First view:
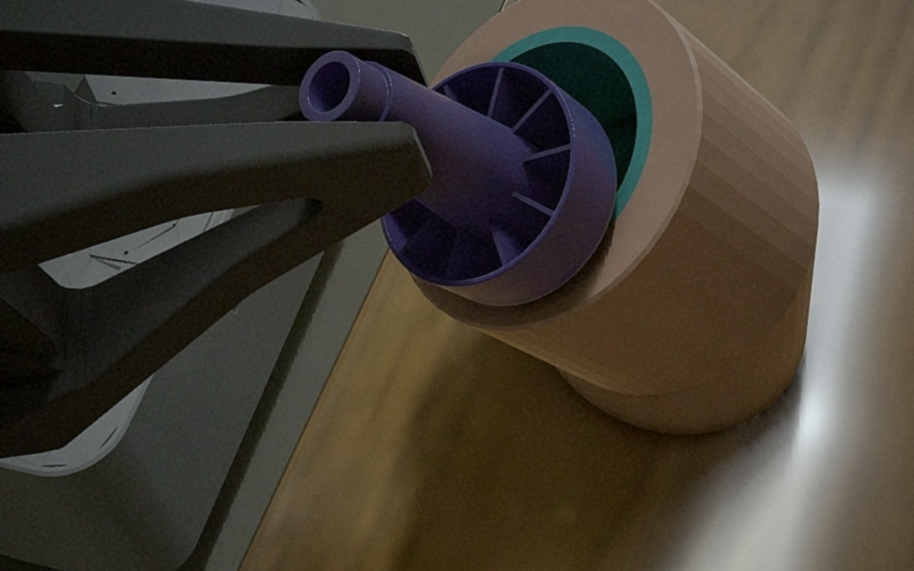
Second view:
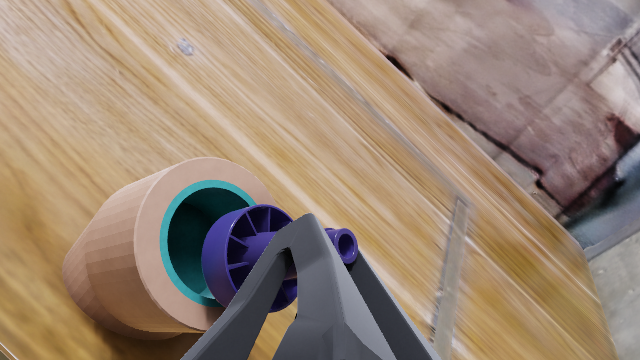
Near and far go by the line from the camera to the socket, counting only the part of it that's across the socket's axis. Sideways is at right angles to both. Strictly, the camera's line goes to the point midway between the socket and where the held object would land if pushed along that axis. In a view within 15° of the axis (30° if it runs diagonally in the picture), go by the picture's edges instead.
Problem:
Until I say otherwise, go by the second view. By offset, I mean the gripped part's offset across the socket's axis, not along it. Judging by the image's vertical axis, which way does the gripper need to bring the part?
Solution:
Up

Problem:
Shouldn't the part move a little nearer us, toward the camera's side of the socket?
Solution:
Yes

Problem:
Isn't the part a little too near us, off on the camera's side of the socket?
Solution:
No

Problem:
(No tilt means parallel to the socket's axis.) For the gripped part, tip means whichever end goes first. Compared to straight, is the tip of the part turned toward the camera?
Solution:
Yes

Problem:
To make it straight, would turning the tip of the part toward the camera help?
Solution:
No

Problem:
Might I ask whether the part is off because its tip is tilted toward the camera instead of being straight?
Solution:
Yes
